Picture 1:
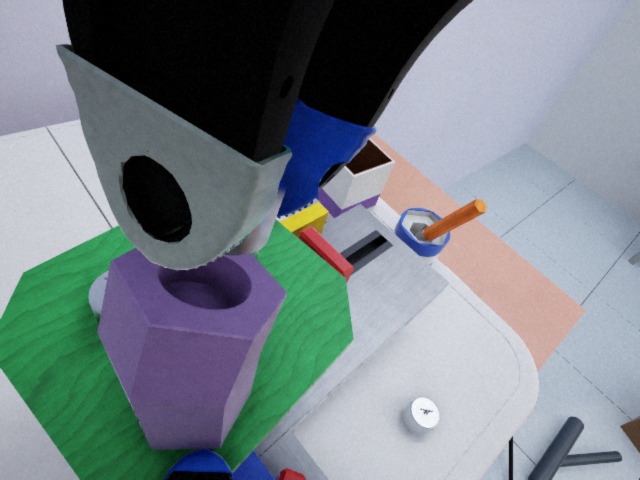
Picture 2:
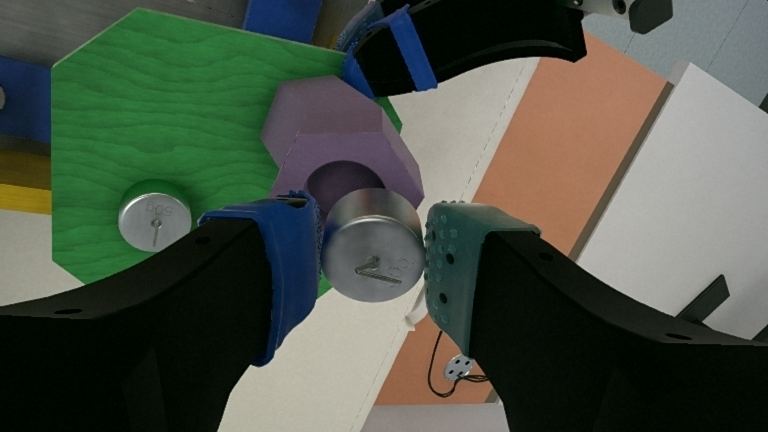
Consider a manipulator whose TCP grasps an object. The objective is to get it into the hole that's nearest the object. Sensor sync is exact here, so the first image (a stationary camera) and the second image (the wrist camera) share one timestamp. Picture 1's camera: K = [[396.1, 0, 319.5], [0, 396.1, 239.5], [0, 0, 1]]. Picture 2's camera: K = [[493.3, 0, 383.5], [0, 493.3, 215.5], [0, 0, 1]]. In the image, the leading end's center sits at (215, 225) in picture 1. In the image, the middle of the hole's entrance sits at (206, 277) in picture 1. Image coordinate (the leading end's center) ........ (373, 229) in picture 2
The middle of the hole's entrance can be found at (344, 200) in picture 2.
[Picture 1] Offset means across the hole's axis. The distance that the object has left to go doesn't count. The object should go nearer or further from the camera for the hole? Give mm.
Further, 8.7 mm.
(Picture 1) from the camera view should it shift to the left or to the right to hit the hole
to the right
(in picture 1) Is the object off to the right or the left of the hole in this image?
The left
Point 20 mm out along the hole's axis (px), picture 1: (226, 215)
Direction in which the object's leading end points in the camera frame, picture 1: [-0.35, 0.82, 0.44]
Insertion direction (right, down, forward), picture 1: [-0.38, 0.82, 0.44]
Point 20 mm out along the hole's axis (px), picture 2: (340, 234)
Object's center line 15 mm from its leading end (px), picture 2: (373, 263)
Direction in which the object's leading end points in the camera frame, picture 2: [-0.02, -0.49, 0.87]
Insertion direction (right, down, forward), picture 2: [-0.01, -0.46, 0.89]
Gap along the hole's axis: 21.1 mm
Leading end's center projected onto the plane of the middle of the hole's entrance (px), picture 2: (373, 194)
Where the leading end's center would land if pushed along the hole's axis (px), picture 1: (193, 295)
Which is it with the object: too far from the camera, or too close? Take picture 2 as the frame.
Too close to the camera, 2.7 mm.
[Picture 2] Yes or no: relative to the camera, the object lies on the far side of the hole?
No
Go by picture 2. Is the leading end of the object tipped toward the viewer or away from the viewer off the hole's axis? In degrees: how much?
1° toward
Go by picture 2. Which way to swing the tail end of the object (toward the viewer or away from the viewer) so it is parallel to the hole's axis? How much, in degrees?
1° toward
